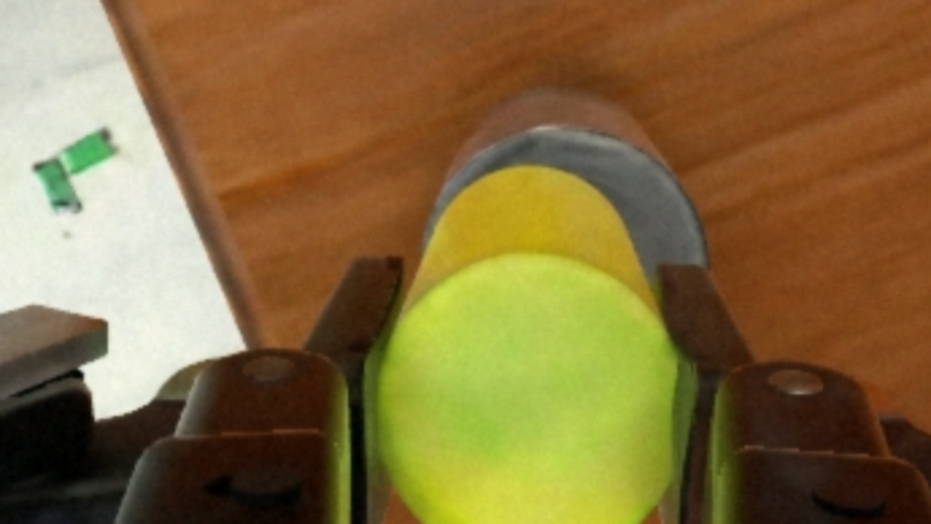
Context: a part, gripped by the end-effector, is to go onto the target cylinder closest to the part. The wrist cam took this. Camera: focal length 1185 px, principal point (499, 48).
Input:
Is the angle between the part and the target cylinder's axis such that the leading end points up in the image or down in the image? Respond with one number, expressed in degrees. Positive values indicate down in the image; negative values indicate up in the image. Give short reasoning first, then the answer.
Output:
Leading end at (530, 266)
50 mm back along its center line: (530, 378)
If it were straight, that would be at (530, 391)
The difference has a component of 12.1 px up in the image
At about 9.59 px/mm, that's 12.1 / 9.59 = 1.3 mm
Its rear end leans asin(1.3 / 50) = 1° that way, so its leading end points down in the image
=> 1
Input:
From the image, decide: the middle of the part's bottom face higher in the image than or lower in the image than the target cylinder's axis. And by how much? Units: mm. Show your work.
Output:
Leading end at (530, 266), target cylinder at (564, 272)
Gap along the axis ≈ 5.0 mm
Pushed straight on, it lands at (530, 258)
Its miss has a component of 14.0 px up in the image
Scale that way ≈ 6.64 px/mm
Offset = 14.0 / 6.64 = 2.1 mm
=> 2.1 mm higher
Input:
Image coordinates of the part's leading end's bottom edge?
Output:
(530, 368)
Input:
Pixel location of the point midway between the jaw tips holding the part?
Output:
(530, 339)
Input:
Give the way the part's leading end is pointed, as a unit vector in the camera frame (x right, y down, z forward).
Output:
[0.03, -0.04, 1.00]
